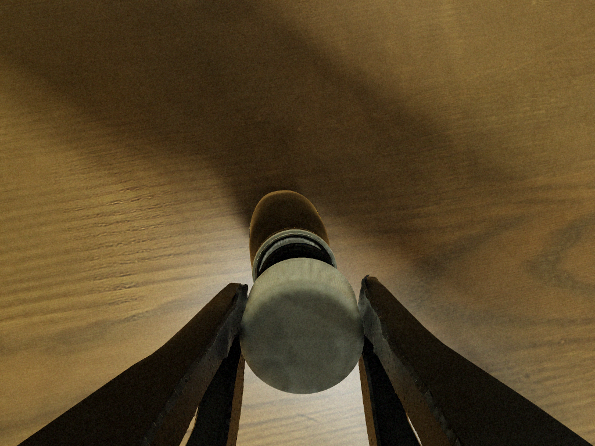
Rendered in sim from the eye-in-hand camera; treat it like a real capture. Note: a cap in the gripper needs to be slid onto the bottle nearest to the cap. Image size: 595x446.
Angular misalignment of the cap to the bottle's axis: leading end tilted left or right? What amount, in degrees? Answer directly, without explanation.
6 degrees right
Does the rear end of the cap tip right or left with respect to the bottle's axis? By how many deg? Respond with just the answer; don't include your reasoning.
6 degrees left
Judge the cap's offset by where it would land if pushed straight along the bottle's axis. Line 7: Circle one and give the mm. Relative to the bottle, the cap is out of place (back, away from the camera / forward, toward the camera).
Back, away from the camera, 3.6 mm
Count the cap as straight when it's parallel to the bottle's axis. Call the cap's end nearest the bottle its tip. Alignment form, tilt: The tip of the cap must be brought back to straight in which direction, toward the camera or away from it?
The tip must be brought back 5° away from the camera.
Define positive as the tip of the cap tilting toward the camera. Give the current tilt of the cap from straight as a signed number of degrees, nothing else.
5
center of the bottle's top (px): (297, 281)
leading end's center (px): (301, 310)
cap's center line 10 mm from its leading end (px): (301, 328)
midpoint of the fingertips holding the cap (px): (301, 297)
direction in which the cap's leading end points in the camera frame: [0.01, -0.21, 0.98]
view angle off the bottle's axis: 16 degrees
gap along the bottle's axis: 14.6 mm
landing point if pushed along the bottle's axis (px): (297, 293)
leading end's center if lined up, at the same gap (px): (301, 296)
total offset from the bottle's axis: 3.7 mm
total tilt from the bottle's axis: 8 degrees
